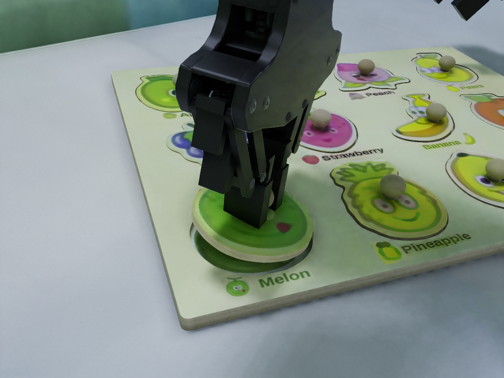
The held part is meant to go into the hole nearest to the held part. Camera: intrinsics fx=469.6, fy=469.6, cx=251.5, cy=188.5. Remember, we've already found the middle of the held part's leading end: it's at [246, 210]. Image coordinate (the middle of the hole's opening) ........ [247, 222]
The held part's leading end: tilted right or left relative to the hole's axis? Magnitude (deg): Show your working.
Leading end at [246, 210]
10 mm back along its center line: [252, 193]
If it were straight, that would be at [248, 193]
The difference has a component of 4.1 px right
At about 2.29 px/mm, that's 4.1 / 2.29 = 1.8 mm
Its rear end leans asin(1.8 / 10) = 10° that way, so its leading end points left
Answer: Left, 10°

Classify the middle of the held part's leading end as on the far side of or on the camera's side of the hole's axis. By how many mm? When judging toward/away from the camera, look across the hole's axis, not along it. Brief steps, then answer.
Leading end at [246, 210], hole at [247, 222]
Gap along the axis ≈ 6.6 mm
Pushed straight in, it lands at [245, 221]
Its miss has a component of 0.5 px away from the camera
Scale that way ≈ 1.44 px/mm
Offset = 0.5 / 1.44 = 0.3 mm
Answer: Far side, 0.3 mm

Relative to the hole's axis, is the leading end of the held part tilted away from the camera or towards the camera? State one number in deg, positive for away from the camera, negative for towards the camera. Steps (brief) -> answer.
If it were straight, the held part would be seen about 50° from end-on
It's seen about 52° from end-on
Its rear end leans 52 - 50 = 2° away from the camera, so its leading end points towards the camera
Answer: -2

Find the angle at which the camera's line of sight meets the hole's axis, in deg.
49°

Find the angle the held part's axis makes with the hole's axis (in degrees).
10°
